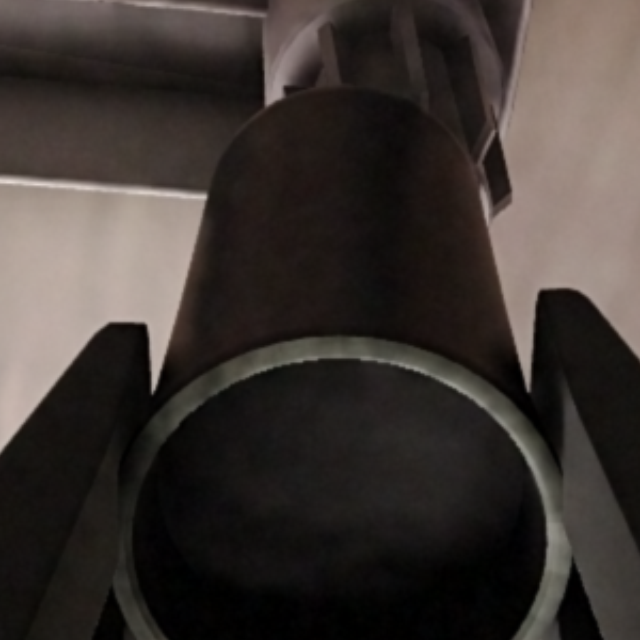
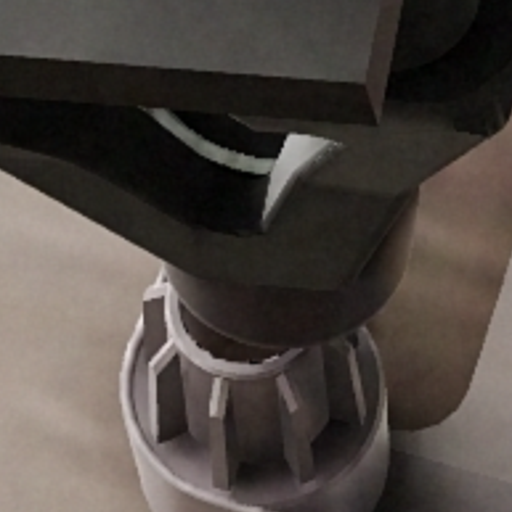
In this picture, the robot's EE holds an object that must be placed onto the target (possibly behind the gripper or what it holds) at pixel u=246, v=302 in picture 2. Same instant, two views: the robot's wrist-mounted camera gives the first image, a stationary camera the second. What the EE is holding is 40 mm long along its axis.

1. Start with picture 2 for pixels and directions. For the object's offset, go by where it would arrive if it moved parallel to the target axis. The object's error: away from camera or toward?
Away from the camera.
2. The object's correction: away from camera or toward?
Toward the camera.
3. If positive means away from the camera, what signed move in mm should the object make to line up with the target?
-5.0 mm
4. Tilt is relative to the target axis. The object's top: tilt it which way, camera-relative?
Toward the camera.
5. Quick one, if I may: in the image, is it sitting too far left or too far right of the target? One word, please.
right
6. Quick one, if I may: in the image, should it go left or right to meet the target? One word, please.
left
